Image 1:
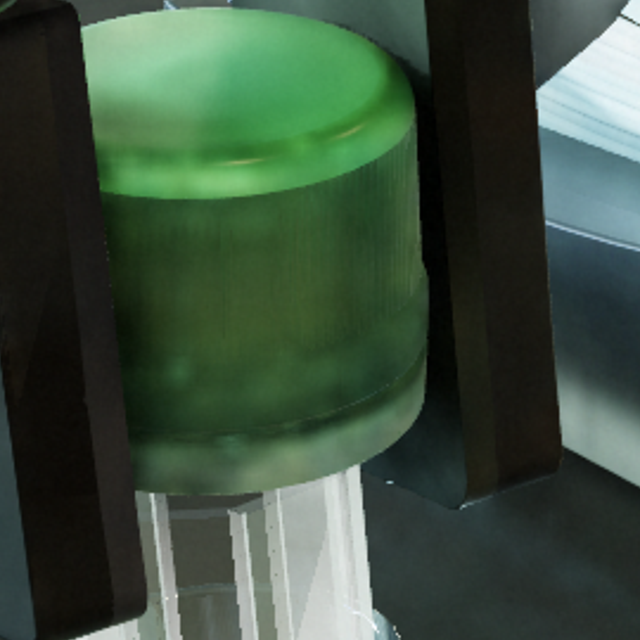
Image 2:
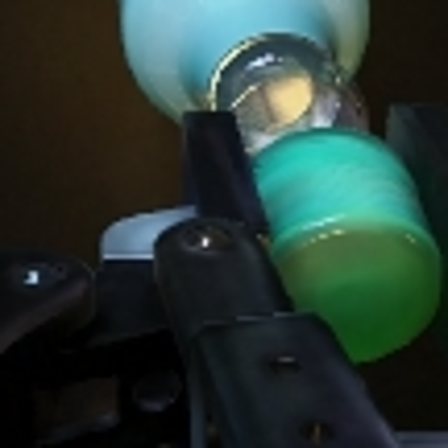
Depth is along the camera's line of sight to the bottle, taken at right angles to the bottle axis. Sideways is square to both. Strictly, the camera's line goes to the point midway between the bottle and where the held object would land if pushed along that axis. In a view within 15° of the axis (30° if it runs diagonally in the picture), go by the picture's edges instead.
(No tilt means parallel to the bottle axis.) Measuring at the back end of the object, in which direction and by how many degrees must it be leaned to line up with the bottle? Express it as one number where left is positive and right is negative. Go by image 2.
-3°
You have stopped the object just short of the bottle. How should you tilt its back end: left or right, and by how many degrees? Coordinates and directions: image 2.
Right, 3°
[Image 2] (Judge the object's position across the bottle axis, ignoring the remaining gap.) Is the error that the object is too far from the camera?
Yes
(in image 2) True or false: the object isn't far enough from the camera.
False
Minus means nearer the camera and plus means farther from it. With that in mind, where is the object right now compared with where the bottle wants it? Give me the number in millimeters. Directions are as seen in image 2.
+2 mm
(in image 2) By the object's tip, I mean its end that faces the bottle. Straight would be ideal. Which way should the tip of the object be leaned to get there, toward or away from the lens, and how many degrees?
Away from the lens, 7°
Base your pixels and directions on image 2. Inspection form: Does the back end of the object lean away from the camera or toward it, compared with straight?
The back end leans 7° away from the camera.
